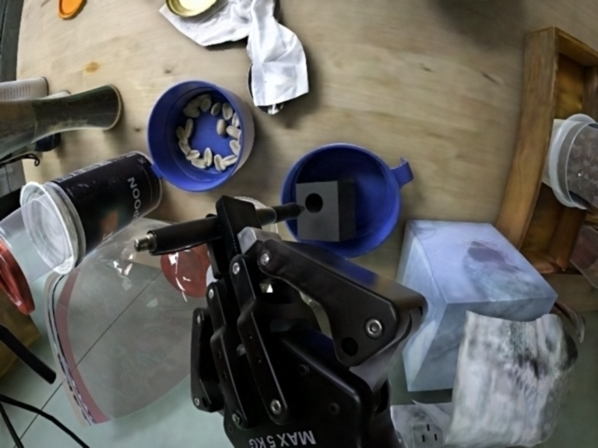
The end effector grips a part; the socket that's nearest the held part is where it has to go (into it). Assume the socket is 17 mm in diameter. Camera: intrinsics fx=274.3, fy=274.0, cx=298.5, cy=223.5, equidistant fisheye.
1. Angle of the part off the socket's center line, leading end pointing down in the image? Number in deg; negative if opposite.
-3

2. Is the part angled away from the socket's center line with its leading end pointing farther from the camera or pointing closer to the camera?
farther

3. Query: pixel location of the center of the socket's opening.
(313,203)

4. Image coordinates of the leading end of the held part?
(303,208)

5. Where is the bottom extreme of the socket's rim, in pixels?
(314,213)

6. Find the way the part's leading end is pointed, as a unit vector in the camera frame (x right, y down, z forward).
[0.49, -0.15, 0.86]

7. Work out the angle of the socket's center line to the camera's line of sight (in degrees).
30°

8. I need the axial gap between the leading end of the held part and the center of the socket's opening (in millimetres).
18 mm

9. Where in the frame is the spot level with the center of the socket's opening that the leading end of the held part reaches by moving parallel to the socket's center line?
(315,207)

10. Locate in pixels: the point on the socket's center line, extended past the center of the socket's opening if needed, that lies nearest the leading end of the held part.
(302,203)
